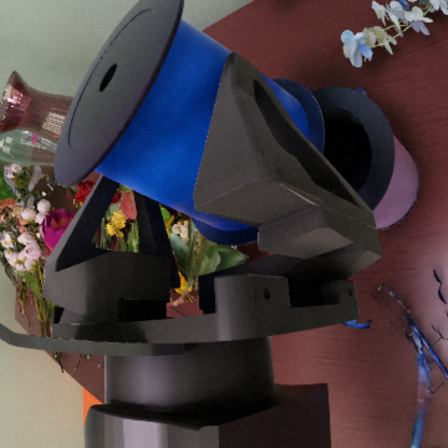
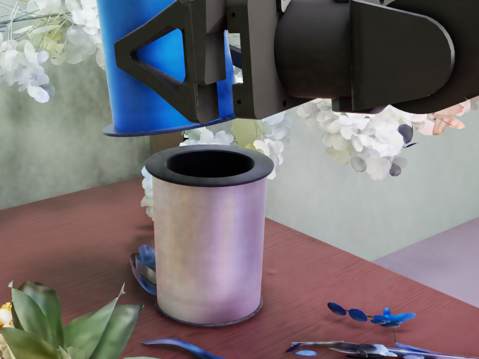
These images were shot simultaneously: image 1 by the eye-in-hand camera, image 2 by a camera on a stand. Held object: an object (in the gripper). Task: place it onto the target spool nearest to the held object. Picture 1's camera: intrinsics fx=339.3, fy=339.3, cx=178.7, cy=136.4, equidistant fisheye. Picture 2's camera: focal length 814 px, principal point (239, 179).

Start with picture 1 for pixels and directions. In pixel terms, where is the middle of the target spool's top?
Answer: (322, 158)

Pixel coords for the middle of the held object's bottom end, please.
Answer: (247, 157)

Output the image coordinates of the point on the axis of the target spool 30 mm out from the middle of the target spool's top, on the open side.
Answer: (295, 146)

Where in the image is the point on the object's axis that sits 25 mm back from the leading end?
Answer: (214, 138)

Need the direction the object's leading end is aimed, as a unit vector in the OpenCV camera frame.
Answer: [0.77, 0.42, 0.48]

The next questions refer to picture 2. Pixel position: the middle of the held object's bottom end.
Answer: (178, 120)

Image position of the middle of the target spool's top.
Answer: (209, 162)

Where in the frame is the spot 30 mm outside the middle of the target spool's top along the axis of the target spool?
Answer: (210, 119)

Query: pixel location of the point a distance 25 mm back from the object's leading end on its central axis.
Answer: (171, 81)

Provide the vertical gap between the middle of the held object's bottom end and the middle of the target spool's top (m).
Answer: 0.035

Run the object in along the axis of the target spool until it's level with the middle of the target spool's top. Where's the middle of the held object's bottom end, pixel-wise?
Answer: (178, 171)

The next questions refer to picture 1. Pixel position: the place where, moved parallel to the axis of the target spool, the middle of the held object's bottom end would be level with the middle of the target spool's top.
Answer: (282, 169)

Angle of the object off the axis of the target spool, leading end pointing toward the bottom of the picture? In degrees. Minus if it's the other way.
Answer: 8.6

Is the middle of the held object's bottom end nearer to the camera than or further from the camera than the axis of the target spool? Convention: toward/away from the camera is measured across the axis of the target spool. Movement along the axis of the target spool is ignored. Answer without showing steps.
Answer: further

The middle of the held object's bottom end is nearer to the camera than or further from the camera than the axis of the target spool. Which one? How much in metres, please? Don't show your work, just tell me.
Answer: 0.024 m further

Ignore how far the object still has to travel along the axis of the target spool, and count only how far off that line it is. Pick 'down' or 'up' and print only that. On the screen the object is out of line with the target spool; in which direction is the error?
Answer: down

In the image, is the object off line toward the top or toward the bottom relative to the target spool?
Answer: Toward the bottom

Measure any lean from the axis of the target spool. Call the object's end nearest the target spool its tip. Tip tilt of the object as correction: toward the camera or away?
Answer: As correction, the tip should be tilted 7.8° away from the camera.

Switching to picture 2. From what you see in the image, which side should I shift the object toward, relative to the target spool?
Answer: The right

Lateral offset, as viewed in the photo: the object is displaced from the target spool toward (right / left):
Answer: Left
